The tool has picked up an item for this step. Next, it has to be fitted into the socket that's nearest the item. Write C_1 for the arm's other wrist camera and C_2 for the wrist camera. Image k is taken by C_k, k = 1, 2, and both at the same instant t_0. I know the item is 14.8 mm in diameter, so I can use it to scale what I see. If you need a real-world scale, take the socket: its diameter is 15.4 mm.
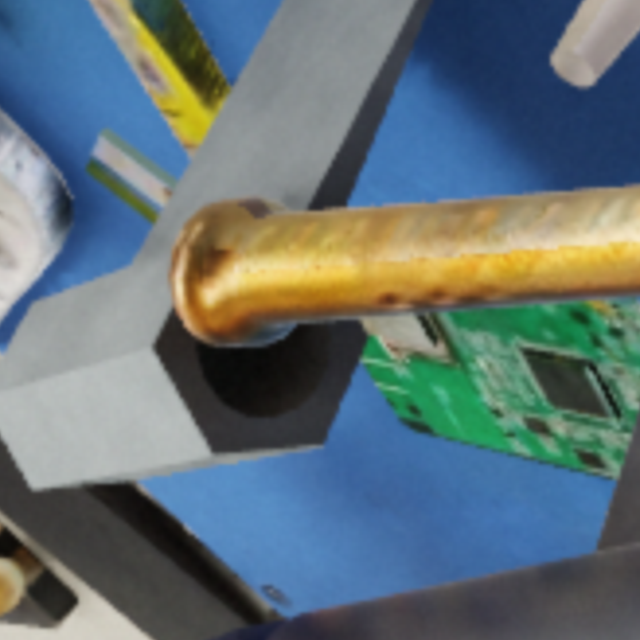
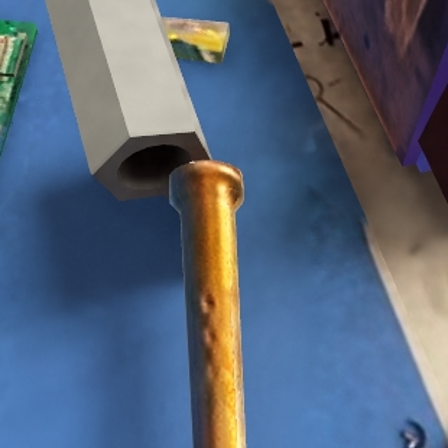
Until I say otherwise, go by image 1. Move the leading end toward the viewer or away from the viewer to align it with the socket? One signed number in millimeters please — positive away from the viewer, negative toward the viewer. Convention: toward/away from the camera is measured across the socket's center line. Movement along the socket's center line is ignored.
5.1
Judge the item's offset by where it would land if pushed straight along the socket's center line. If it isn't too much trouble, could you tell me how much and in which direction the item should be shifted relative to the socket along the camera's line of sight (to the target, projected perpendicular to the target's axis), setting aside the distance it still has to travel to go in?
5.1 mm away from the camera
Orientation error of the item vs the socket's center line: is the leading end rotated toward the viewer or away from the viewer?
Toward
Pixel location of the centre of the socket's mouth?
(265, 342)
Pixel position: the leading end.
(218, 273)
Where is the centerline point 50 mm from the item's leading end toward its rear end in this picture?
(589, 245)
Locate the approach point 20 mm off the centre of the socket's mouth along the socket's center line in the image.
(357, 317)
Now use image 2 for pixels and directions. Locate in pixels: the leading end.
(205, 171)
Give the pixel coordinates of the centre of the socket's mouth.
(154, 168)
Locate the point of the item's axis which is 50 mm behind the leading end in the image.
(217, 424)
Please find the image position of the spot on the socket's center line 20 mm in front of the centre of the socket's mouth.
(181, 253)
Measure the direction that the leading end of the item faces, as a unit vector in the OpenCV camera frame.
[-0.06, -0.96, 0.27]
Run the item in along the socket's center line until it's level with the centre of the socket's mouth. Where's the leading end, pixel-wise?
(200, 156)
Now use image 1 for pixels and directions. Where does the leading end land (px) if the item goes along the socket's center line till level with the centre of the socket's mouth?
(202, 279)
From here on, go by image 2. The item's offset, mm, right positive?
9.7 mm
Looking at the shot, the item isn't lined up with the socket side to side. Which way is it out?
Right
